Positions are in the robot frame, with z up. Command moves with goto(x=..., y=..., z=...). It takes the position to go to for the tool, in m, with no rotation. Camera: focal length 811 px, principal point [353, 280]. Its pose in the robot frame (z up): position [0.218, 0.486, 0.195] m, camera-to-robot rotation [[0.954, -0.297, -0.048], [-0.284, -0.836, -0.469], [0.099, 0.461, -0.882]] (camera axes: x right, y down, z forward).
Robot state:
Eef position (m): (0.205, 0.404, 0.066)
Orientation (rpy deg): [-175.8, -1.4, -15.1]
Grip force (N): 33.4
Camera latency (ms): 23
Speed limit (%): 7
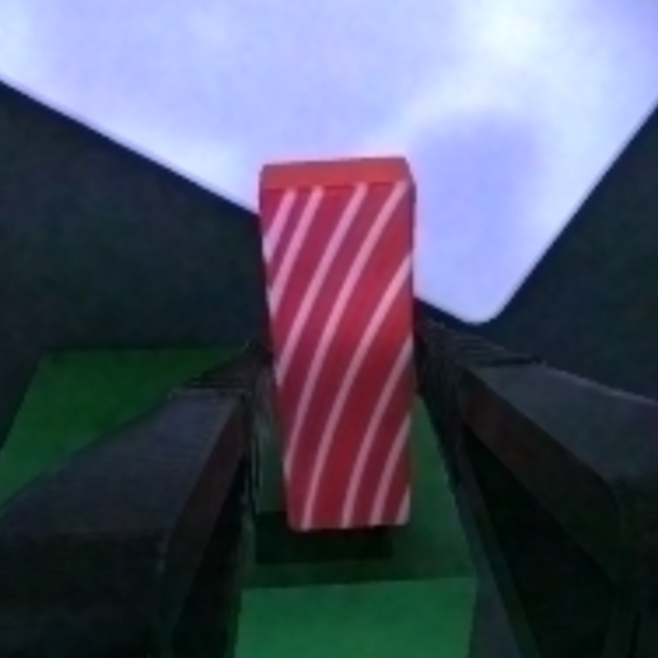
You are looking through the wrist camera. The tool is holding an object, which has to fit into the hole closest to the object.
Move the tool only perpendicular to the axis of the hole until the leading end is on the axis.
goto(x=0.200, y=0.406, z=0.069)
